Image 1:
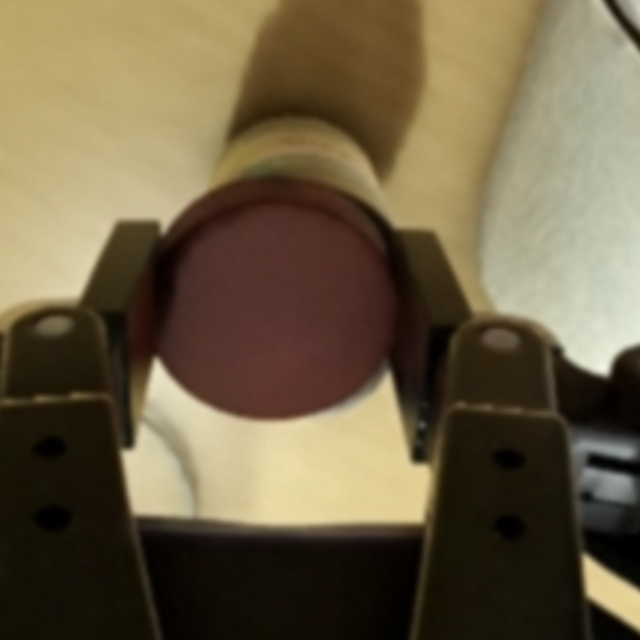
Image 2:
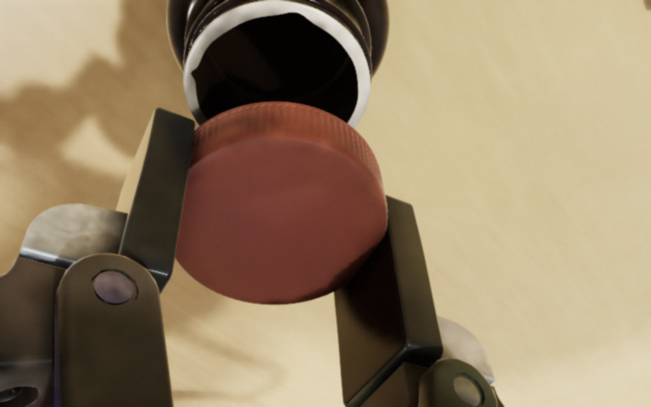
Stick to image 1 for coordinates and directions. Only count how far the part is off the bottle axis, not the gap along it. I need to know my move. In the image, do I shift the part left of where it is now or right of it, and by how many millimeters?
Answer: Right of it, 5.7 mm

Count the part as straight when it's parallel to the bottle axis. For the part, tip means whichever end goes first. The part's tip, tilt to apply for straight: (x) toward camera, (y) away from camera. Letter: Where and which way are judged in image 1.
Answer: y

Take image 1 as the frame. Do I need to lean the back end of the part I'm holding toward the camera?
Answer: Yes.

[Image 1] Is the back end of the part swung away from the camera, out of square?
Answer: Yes

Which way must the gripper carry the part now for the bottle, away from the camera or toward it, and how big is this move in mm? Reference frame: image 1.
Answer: Away from the camera, 16.2 mm.

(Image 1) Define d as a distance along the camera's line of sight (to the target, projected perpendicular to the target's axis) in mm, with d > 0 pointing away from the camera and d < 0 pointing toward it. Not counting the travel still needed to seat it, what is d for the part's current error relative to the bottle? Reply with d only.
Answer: -16.2
